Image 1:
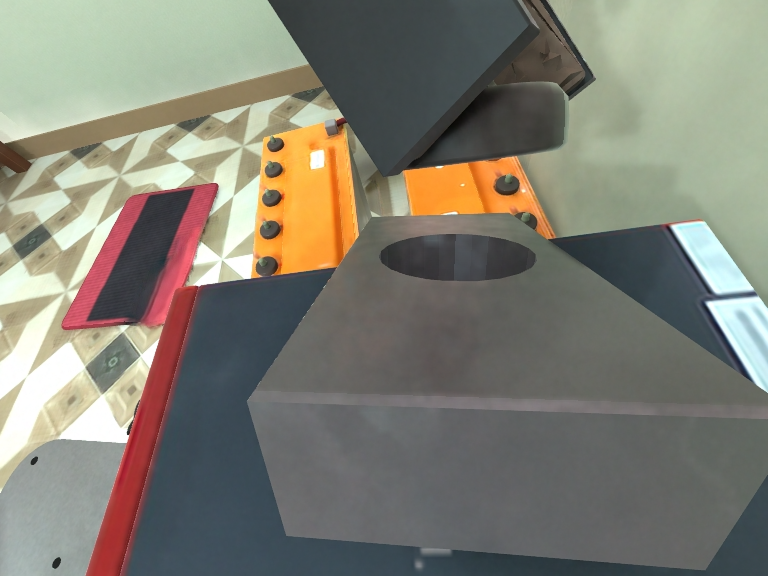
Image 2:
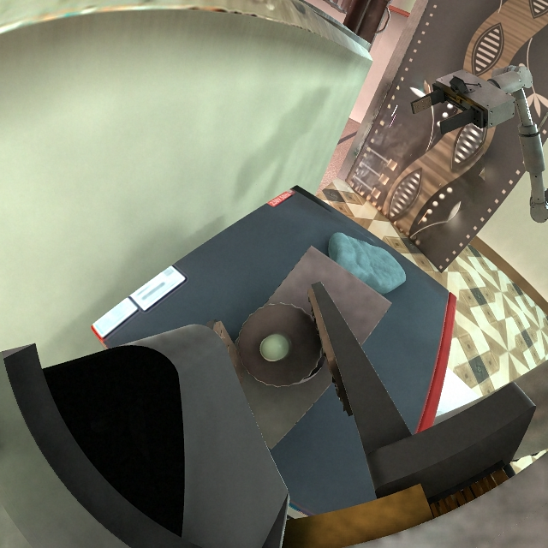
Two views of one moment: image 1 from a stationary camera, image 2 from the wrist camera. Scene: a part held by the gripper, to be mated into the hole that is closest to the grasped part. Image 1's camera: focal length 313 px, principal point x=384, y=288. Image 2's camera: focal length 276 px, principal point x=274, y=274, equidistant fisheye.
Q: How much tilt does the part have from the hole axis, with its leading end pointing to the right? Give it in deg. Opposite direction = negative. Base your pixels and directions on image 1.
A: +5
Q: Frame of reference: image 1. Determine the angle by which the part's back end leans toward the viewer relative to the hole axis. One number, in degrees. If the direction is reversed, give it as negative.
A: -1
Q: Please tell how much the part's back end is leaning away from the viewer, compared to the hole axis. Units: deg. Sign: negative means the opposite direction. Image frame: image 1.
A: +1
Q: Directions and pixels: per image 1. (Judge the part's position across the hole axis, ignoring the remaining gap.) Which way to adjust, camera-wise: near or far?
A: Far.
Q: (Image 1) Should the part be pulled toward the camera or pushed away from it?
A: pushed
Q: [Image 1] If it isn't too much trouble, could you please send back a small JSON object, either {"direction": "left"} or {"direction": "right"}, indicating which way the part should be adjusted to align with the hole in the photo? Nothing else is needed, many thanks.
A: {"direction": "left"}
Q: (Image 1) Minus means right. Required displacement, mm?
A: 2 mm
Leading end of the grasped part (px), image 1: x=468, y=160
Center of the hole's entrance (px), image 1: x=454, y=252
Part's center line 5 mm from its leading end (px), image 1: x=468, y=134
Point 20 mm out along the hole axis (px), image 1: x=457, y=164
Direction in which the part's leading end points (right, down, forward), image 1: [0.13, 0.92, 0.36]
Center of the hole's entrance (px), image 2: x=290, y=349
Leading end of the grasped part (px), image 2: x=281, y=343
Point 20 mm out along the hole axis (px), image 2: x=282, y=350
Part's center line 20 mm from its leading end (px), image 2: x=273, y=348
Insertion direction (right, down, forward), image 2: [0.22, 0.24, 0.94]
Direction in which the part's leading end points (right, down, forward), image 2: [0.18, 0.17, 0.97]
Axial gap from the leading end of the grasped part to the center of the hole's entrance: 21 mm
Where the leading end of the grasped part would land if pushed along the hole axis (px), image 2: x=289, y=343
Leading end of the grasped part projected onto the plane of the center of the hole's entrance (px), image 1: x=463, y=254
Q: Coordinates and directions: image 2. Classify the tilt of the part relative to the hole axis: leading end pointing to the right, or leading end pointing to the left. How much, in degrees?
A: Left, 2°
